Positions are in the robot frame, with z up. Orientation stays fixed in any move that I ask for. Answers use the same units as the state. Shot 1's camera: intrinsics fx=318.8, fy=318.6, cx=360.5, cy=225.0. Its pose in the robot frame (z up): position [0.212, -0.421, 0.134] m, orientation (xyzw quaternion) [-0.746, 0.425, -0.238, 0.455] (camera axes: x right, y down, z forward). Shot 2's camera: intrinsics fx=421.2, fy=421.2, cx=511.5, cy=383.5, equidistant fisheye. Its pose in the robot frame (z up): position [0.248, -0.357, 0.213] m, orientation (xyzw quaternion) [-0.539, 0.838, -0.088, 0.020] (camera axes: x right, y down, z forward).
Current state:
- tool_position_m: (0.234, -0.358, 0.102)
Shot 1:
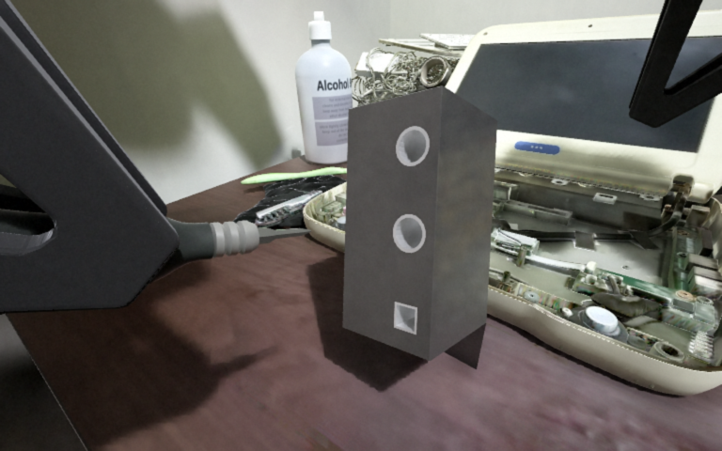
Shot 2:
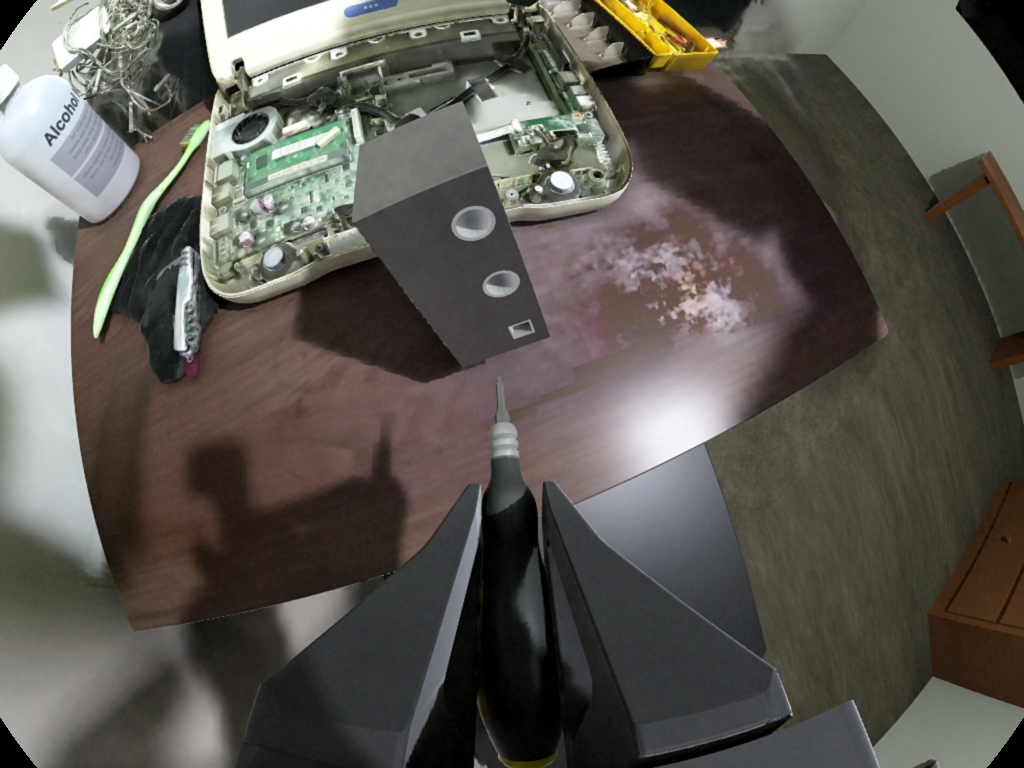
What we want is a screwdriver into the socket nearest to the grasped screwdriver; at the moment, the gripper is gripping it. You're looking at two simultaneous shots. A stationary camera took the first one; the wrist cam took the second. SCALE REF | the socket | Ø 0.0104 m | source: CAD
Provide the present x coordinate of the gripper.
0.234 m
